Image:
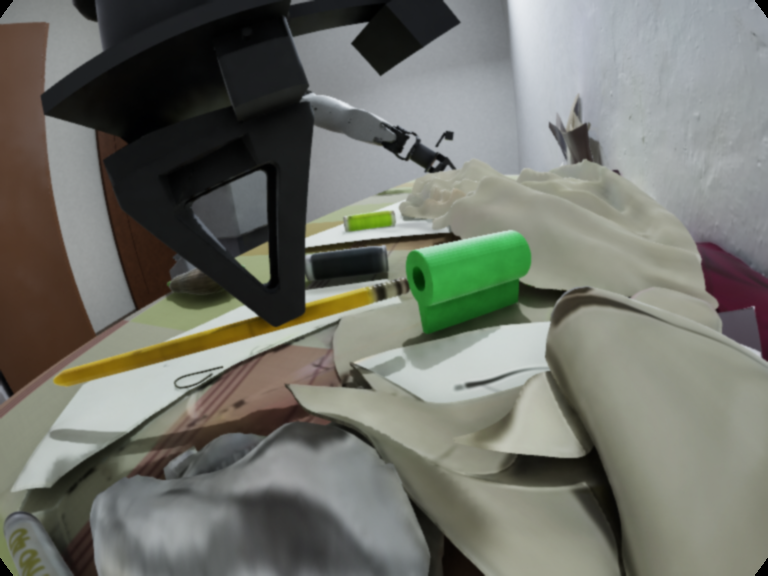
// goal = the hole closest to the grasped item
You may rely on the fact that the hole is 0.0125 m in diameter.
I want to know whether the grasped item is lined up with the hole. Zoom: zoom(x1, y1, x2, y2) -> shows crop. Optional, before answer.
zoom(340, 220, 450, 330)
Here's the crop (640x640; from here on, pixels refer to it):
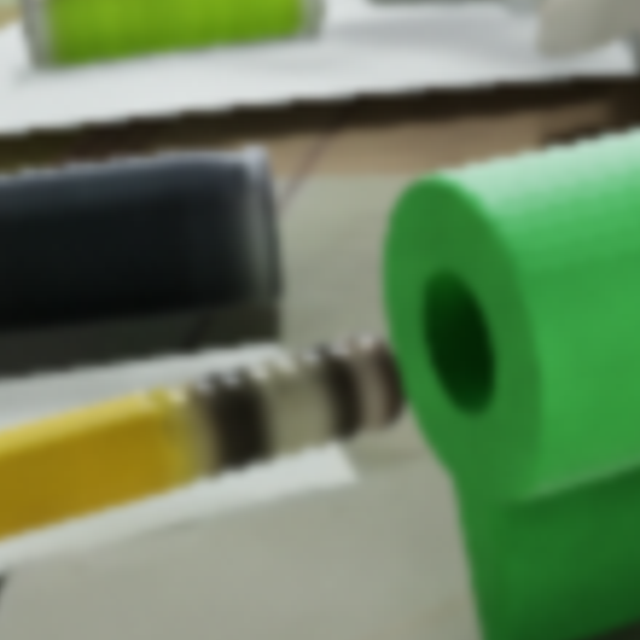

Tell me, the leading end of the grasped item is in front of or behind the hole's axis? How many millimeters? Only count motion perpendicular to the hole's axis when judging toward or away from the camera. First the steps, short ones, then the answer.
Leading end at x=384, y=378, hole at x=457, y=342
Gap along the axis ≈ 9.1 mm
Pushed straight in, it lands at x=485, y=352
Its miss has a component of 25.0 px toward the viewer
Scale that way ≈ 5.28 px/mm
Offset = 25.0 / 5.28 = 4.7 mm
=> in front, 4.7 mm

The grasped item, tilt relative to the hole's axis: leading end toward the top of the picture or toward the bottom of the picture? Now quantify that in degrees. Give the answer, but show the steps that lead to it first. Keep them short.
Leading end at x=384, y=378
30 mm back along its center line: x=19, y=480
If it were straight, that would be at x=18, y=474
The difference has a component of 6.4 px toward the bottom of the picture
At about 13.59 px/mm, that's 6.4 / 13.59 = 0.5 mm
Its back end leans asin(0.5 / 30) = 1° that way, so its leading end points toward the top of the picture
=> up, 1°

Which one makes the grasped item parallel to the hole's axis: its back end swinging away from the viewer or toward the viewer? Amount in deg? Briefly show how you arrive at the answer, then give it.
If it were straight, the grasped item would be seen about 67° from end-on
It's seen about 68° from end-on
Its back end leans 68 - 67 = 1° away from the viewer, so its leading end points toward the viewer
=> toward, 1°
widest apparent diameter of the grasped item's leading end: 100 px
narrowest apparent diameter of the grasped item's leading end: 38 px
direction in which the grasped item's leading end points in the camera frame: [0.92, -0.25, 0.31]
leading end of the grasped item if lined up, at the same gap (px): x=358, y=368
